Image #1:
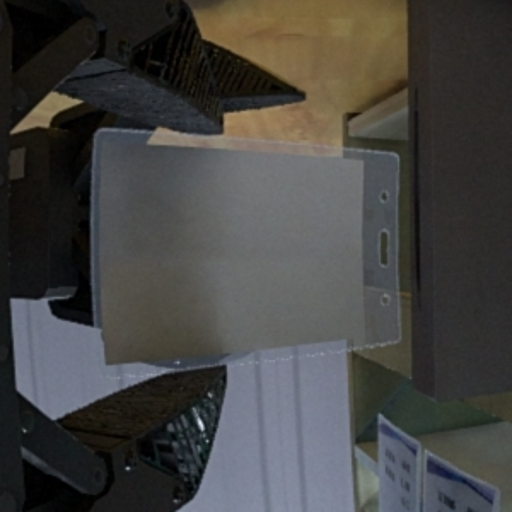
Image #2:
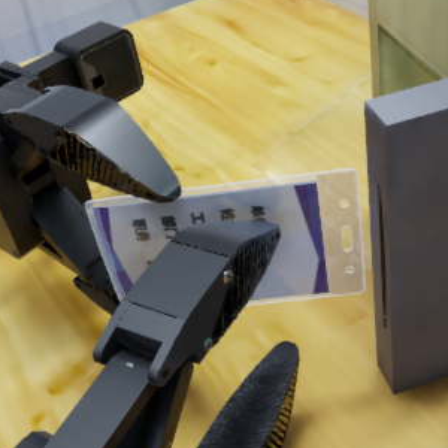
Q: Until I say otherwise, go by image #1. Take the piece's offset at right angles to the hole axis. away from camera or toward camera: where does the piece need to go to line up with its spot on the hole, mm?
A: away from camera, 2.4 mm
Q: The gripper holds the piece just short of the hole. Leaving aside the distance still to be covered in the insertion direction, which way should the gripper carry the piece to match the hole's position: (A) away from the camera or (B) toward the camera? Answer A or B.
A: A
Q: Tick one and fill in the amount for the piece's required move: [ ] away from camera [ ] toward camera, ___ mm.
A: Away from camera, 2.4 mm
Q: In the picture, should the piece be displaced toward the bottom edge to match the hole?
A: No
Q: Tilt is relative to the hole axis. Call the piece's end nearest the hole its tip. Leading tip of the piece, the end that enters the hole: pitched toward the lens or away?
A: Away
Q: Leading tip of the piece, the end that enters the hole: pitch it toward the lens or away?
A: Toward the lens
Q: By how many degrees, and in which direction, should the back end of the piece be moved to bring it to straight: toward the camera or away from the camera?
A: 16°, away from the camera
